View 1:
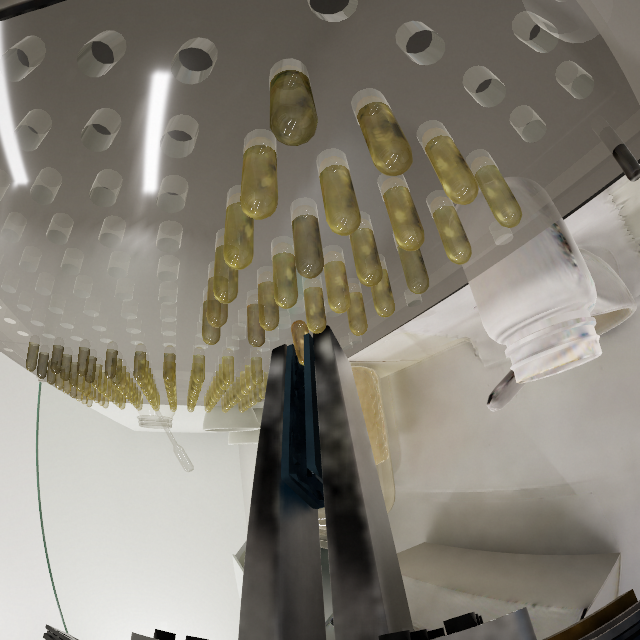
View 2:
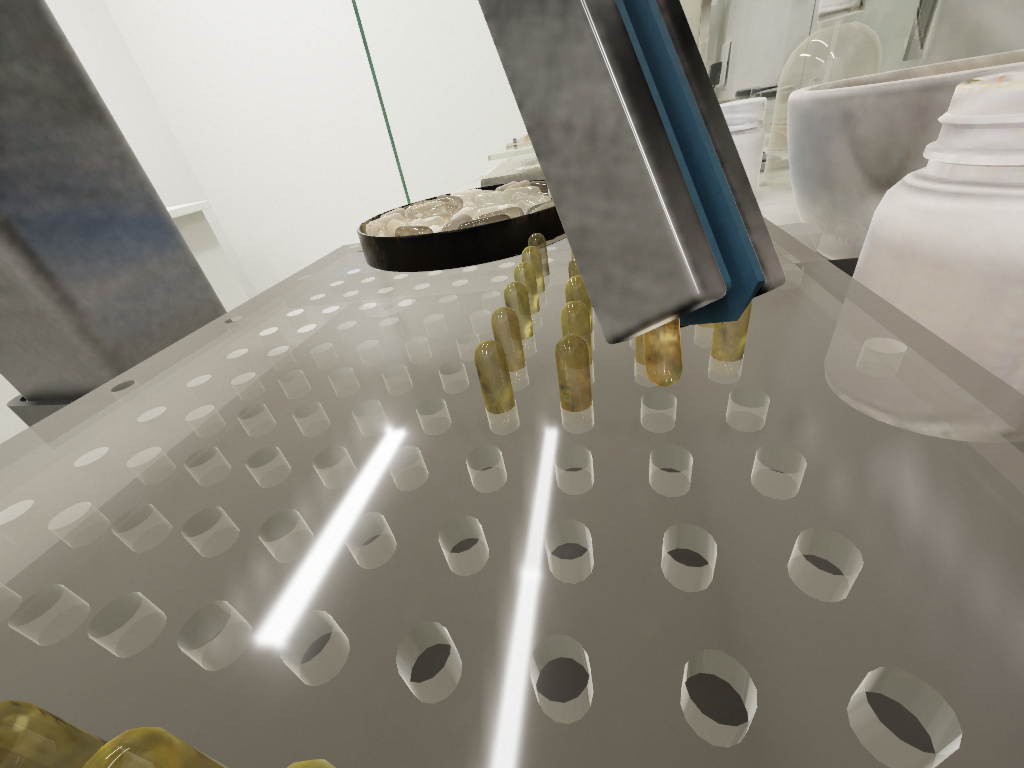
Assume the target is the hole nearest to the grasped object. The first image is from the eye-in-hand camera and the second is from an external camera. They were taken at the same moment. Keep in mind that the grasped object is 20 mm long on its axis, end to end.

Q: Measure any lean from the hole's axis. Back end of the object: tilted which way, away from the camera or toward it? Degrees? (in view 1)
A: Toward the camera, 23°

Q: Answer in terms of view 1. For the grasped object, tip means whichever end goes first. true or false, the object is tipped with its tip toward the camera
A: false

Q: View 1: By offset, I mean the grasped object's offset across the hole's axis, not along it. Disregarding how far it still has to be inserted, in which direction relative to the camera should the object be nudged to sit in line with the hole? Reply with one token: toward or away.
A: toward

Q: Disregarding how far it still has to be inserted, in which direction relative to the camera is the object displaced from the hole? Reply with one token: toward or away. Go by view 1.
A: away

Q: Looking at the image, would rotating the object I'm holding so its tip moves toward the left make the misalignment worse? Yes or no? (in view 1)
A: Yes

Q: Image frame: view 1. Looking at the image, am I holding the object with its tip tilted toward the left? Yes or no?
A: Yes

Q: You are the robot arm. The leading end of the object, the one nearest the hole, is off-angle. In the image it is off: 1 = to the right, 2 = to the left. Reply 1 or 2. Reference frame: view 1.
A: 2
